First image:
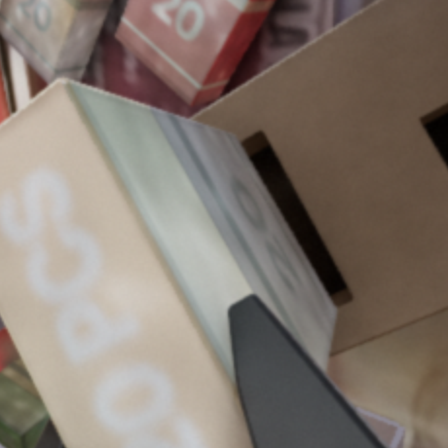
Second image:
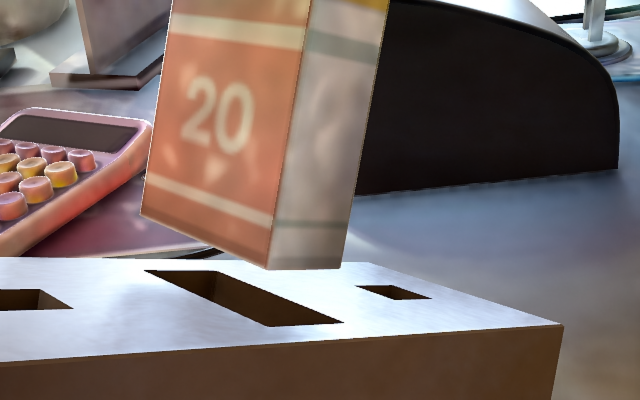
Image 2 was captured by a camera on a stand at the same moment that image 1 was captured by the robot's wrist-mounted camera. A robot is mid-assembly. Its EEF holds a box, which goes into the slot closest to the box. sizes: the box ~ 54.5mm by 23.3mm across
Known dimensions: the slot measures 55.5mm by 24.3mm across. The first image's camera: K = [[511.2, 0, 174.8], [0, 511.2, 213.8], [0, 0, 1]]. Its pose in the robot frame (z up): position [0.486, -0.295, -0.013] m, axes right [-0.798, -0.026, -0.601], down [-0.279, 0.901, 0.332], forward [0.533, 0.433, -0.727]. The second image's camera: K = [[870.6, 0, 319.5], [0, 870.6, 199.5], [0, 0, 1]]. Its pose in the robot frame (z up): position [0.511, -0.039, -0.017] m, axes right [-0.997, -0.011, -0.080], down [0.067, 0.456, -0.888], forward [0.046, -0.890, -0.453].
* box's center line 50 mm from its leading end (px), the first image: [190, 274]
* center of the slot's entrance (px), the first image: [269, 231]
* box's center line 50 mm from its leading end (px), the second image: [268, 41]
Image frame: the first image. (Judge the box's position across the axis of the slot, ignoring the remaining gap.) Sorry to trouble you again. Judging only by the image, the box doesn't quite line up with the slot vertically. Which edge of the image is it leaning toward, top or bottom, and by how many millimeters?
Bottom, 2 mm
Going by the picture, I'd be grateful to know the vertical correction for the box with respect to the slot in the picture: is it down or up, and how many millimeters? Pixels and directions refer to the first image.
Up, 2 mm
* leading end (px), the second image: [234, 240]
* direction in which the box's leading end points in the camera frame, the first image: [0.34, -0.07, 0.94]
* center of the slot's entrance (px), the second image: [238, 295]
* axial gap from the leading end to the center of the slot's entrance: 14 mm
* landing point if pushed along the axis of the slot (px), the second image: [226, 295]
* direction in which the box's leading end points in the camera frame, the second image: [-0.18, 0.98, 0.13]
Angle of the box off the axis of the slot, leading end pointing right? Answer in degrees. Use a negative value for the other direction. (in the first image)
-0.5
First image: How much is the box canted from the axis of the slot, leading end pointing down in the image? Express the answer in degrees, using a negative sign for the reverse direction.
-2.4
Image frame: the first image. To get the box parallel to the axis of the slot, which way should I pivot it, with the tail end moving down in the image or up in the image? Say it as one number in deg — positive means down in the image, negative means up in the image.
-2.4
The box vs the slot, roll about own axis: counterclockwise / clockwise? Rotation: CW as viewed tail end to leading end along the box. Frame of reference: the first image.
counterclockwise
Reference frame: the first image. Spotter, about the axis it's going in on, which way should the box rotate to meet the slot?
Clockwise
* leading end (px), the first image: [248, 241]
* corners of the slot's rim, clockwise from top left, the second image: [142, 270], [215, 270], [346, 323], [268, 327]
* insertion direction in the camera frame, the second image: [-0.16, 0.98, 0.09]
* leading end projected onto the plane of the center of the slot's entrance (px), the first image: [258, 237]
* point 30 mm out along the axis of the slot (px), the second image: [256, 179]
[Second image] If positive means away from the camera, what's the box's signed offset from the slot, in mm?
-2 mm
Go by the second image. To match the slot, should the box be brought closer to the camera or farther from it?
Farther
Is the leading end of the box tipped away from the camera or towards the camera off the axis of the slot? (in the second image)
away
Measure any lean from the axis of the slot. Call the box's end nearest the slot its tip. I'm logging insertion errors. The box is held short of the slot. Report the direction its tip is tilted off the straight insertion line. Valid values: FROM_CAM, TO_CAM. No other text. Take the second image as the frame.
FROM_CAM
